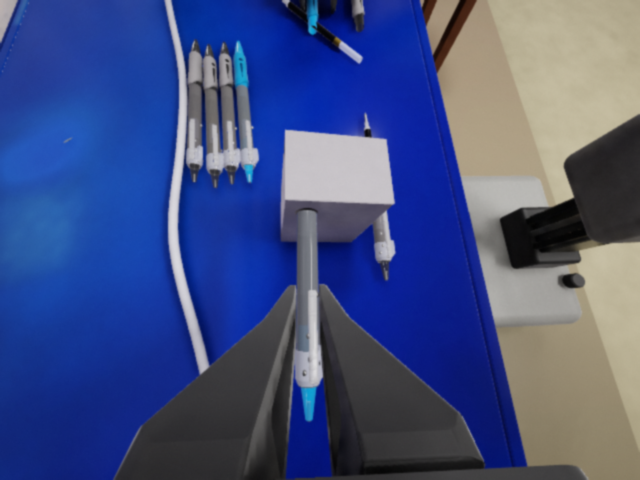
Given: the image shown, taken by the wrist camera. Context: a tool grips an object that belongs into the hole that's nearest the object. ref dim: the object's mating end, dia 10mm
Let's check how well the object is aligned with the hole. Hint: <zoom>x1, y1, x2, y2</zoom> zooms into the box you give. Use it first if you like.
<zoom>240, 180, 350, 290</zoom>
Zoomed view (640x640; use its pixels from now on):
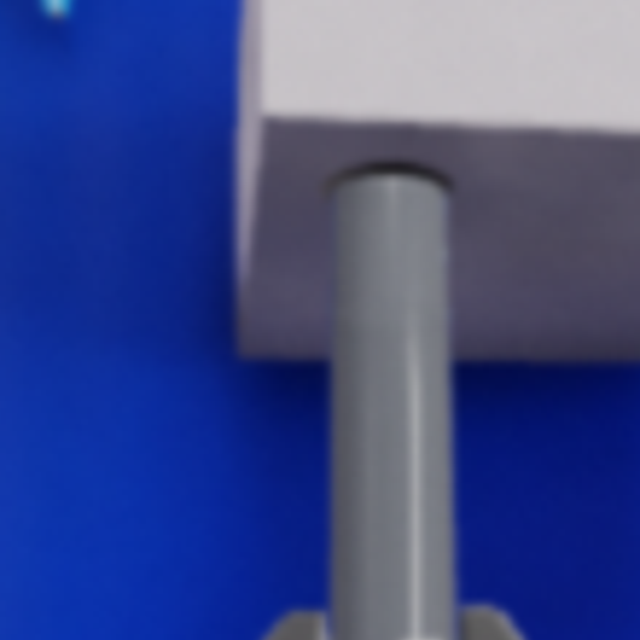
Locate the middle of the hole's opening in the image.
(387, 189)
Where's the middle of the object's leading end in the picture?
(388, 195)
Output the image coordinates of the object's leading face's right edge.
(445, 194)
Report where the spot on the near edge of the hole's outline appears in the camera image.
(386, 162)
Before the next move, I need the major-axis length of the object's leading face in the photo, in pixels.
115 px
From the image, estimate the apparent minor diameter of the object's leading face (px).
41 px
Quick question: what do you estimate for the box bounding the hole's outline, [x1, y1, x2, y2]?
[320, 162, 453, 213]
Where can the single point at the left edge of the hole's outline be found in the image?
(320, 190)
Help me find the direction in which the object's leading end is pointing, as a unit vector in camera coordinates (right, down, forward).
[-0.03, -0.97, 0.26]
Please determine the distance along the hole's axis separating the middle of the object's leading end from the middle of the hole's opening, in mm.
1.6 mm
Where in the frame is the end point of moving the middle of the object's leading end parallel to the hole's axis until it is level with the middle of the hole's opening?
(388, 178)
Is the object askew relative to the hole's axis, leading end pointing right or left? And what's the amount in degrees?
Right, 1°
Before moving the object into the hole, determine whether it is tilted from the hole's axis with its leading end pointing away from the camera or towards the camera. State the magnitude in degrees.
Towards, 1°
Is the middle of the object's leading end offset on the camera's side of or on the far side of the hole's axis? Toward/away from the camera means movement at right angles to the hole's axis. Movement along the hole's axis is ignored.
Camera's side
